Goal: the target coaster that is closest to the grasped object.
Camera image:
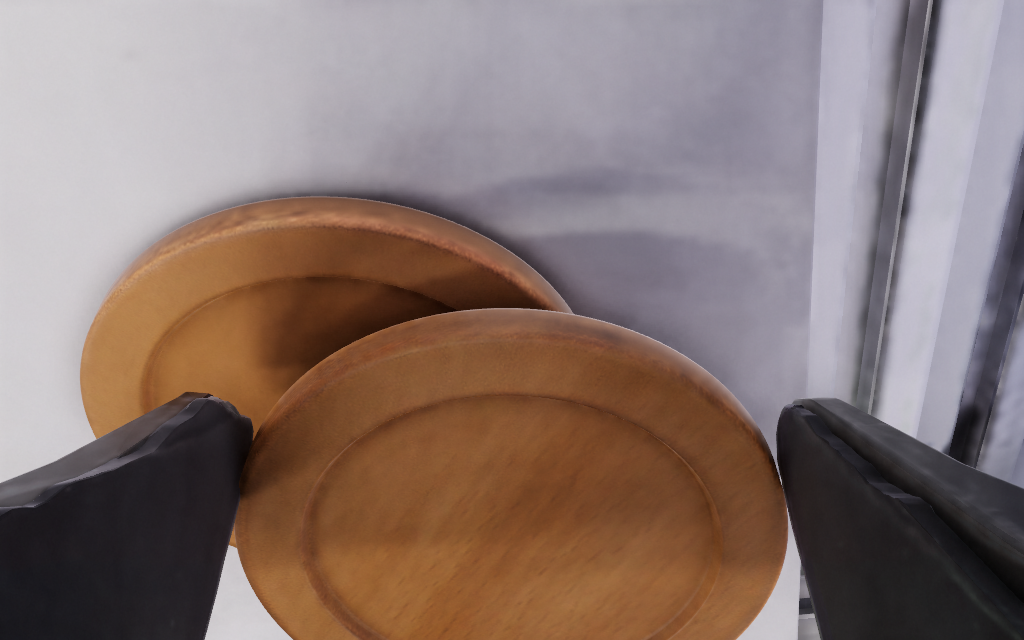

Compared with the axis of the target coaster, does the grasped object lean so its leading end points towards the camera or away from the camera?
away

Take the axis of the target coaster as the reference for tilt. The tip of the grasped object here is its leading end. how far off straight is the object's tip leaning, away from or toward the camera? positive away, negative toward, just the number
+7.0°

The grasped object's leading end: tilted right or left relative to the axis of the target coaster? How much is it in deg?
1.8° right

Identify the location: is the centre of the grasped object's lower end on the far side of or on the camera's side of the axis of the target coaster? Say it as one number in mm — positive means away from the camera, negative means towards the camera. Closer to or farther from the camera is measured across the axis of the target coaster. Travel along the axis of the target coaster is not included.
4

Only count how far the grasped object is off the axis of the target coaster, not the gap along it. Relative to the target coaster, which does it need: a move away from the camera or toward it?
toward
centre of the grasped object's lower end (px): (511, 523)
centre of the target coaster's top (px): (345, 428)
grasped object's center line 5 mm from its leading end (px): (511, 546)
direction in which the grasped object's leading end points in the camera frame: [0.01, -0.58, 0.82]
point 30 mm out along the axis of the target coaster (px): (322, 574)
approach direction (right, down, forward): [-0.01, -0.67, 0.74]

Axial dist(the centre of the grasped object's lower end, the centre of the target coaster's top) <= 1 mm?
no
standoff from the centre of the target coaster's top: 16 mm
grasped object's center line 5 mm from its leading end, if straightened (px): (511, 548)
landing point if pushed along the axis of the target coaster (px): (510, 452)
